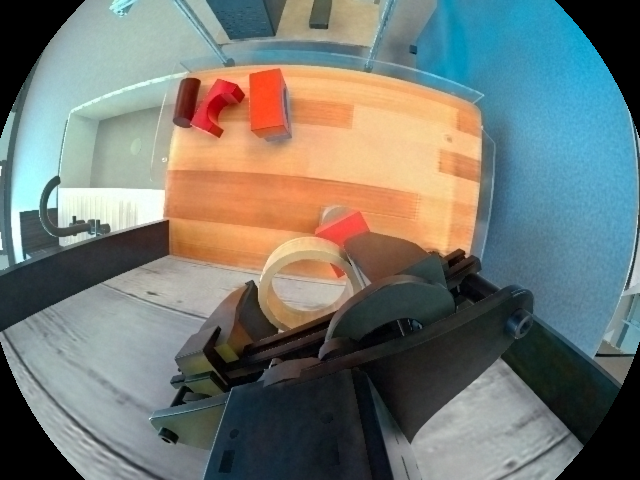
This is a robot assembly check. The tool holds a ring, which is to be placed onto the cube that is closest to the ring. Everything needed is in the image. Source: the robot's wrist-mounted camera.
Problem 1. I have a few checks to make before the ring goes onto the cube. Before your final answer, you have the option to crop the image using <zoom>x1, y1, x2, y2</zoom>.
<zoom>210, 130, 450, 370</zoom>
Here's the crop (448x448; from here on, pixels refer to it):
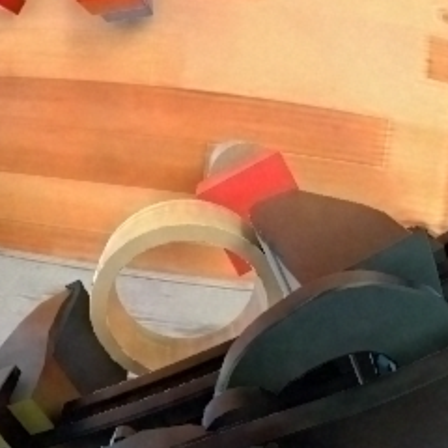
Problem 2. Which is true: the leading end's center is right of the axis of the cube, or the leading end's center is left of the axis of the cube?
left
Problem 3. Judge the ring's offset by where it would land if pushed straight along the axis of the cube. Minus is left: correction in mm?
20.9 mm
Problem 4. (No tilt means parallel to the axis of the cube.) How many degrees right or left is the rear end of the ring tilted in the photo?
5° right.
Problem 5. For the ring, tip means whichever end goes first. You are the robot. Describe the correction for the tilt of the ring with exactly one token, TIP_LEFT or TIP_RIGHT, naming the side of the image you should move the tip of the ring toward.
TIP_RIGHT
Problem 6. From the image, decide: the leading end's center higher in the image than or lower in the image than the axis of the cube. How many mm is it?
lower, 9.7 mm
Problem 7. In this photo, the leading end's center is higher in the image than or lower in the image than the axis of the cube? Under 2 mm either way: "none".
lower
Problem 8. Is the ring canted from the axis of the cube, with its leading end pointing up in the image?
yes
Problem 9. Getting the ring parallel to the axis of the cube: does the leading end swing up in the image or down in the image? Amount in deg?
down, 9 deg
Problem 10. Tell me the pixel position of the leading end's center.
(185, 280)
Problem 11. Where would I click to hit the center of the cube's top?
(259, 215)
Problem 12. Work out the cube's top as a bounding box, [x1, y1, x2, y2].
[193, 150, 322, 278]
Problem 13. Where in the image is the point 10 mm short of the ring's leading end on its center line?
(186, 302)
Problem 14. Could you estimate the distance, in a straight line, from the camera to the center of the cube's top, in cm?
13.2 cm
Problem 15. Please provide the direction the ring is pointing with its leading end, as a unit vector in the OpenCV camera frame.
[-0.07, -0.32, 0.95]
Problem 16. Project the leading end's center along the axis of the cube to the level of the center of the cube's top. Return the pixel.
(191, 246)
